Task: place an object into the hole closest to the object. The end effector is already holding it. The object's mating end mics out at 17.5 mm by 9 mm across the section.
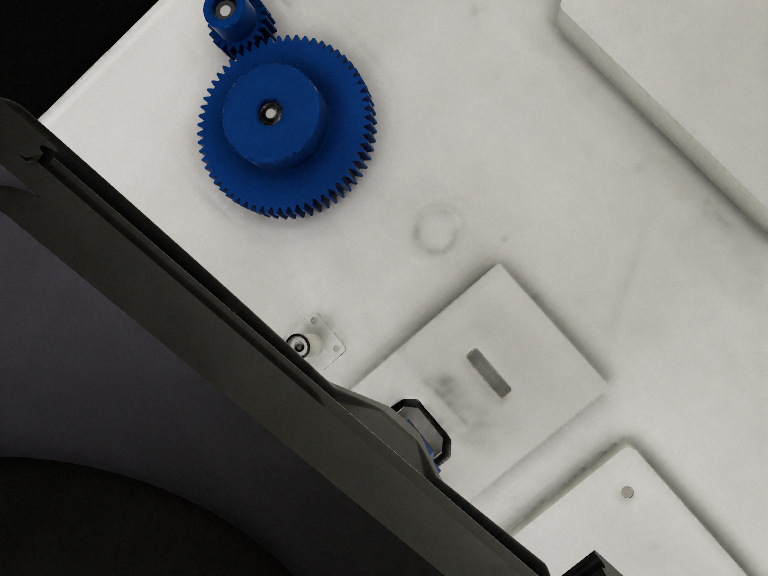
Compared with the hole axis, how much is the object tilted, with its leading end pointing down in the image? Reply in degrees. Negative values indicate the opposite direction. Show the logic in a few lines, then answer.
Leading end at x=409, y=444
10 mm back along its center line: x=400, y=452
If it were straight, that would be at x=403, y=450
The difference has a component of 2.4 px down in the image
At about 3.83 px/mm, that's 2.4 / 3.83 = 0.6 mm
Its back end leans asin(0.6 / 10) = 3° that way, so its leading end points up in the image
So: -3
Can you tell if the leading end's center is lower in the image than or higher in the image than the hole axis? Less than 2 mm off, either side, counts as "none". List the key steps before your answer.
Leading end at x=409, y=444, hole at x=418, y=433
Gap along the axis ≈ 20.7 mm
Pushed straight in, it lands at x=420, y=433
Its miss has a component of 0.5 px down in the image
Scale that way ≈ 3.24 px/mm
Offset = 0.5 / 3.24 = 0.2 mm
So: none
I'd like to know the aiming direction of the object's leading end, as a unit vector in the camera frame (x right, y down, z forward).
[0.29, 0.02, 0.96]
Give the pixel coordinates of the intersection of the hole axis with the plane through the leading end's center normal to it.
x=407, y=443
